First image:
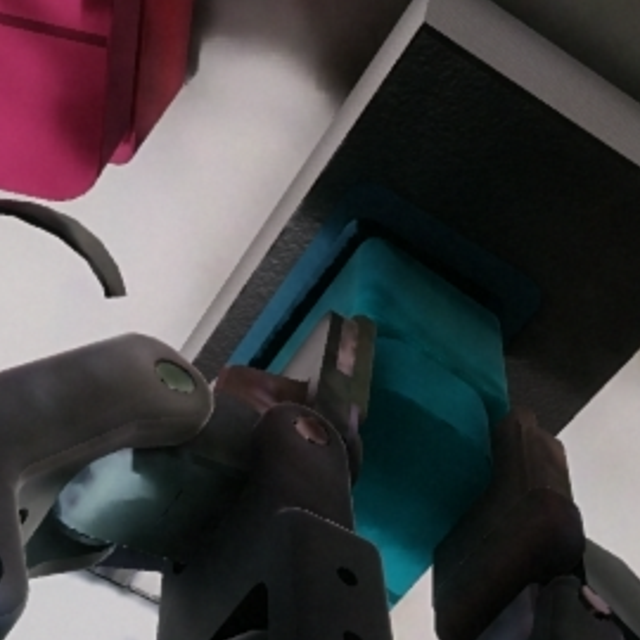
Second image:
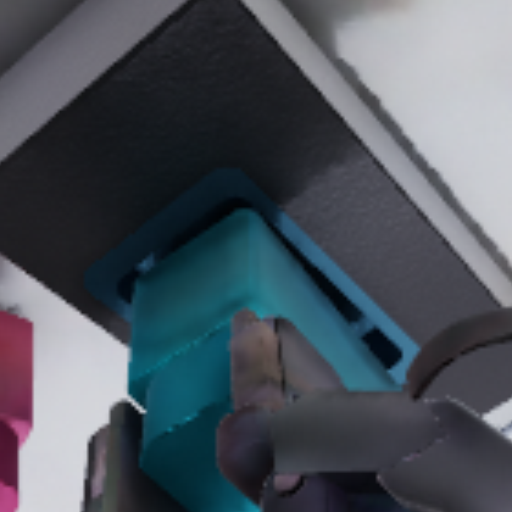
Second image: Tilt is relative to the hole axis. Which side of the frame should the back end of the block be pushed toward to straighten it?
Right
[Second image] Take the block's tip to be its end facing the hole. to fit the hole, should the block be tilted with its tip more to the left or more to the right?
left
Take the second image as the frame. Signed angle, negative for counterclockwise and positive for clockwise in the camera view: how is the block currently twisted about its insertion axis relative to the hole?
3°
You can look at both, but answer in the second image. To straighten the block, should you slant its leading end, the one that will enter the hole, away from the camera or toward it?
toward
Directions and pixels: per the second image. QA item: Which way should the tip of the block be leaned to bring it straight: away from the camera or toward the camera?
The tip should be leaned 9° toward the camera.
